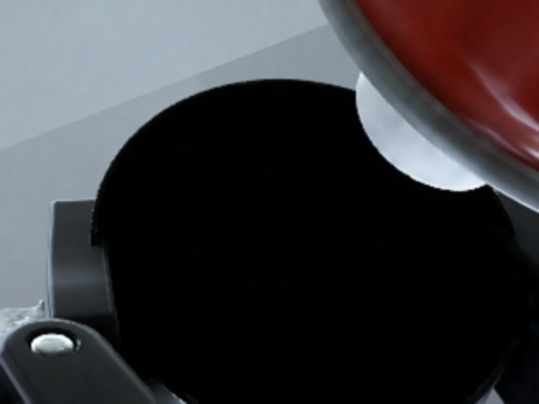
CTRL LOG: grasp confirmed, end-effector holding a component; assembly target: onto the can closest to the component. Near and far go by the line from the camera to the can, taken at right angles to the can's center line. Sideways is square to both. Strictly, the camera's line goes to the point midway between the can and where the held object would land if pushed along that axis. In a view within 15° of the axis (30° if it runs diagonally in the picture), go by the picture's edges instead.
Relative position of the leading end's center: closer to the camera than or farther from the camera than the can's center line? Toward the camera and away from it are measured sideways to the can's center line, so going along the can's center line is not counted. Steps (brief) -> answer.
Leading end at (302, 240), can at (428, 121)
Gap along the axis ≈ 31.4 mm
Pushed straight on, it lands at (430, 109)
Its miss has a component of 10.0 px farther from the camera
Scale that way ≈ 6.97 px/mm
Offset = 10.0 / 6.97 = 1.4 mm
So: farther

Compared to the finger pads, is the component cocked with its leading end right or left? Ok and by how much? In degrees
0 degrees

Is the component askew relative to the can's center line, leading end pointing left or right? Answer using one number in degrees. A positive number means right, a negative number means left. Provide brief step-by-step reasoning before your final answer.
Leading end at (302, 240)
30 mm back along its center line: (274, 355)
If it were straight, that would be at (214, 331)
The difference has a component of 60.1 px right
At about 7.39 px/mm, that's 60.1 / 7.39 = 8.1 mm
Its tail end leans asin(8.1 / 30) = 16° that way, so its leading end points left
So: -16
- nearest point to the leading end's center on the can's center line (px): (300, 251)
